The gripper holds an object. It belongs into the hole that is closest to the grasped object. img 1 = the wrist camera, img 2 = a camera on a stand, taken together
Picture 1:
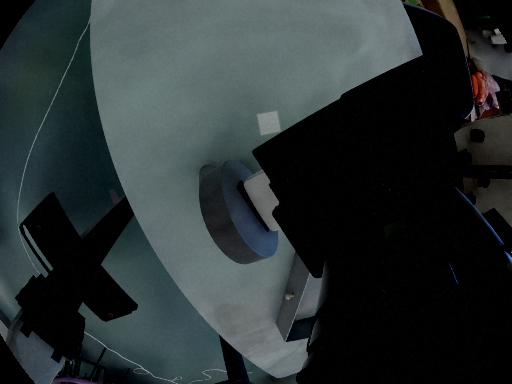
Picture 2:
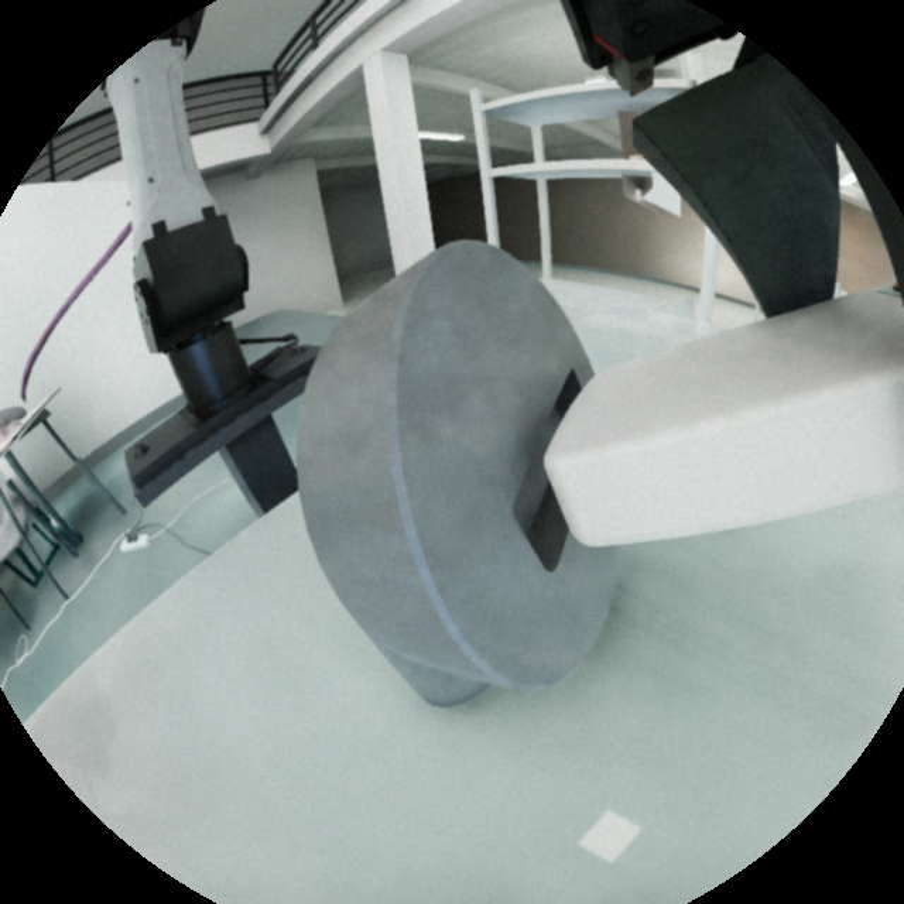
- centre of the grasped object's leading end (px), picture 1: (257, 205)
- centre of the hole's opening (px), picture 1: (254, 206)
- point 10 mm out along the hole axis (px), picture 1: (263, 202)
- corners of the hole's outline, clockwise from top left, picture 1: (240, 178), (269, 221), (268, 233), (236, 188)
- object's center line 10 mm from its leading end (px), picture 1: (266, 201)
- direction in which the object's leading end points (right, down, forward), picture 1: [-0.84, 0.41, 0.36]
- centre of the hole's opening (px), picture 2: (567, 452)
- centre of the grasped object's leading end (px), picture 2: (582, 440)
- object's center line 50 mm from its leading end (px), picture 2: (798, 386)
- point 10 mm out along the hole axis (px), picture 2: (608, 443)
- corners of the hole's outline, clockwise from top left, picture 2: (571, 364), (595, 424), (551, 584), (507, 505)
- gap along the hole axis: 4 mm
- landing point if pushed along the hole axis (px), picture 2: (564, 444)
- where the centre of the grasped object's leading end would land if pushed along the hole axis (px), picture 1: (254, 207)

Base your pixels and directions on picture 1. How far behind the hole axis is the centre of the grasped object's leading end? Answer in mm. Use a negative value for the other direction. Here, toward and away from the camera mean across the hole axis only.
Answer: -2

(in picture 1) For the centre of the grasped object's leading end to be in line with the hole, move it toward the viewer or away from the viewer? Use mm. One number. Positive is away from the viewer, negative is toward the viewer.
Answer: 2

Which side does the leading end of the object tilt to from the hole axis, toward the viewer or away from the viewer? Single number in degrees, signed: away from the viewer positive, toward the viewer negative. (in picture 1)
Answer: 1.4

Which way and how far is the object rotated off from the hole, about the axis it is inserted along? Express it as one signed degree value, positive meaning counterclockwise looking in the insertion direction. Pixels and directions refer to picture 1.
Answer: -9.4°

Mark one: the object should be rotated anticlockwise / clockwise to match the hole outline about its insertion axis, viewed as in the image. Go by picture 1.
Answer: anticlockwise

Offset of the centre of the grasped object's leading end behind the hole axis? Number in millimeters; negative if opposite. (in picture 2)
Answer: 0
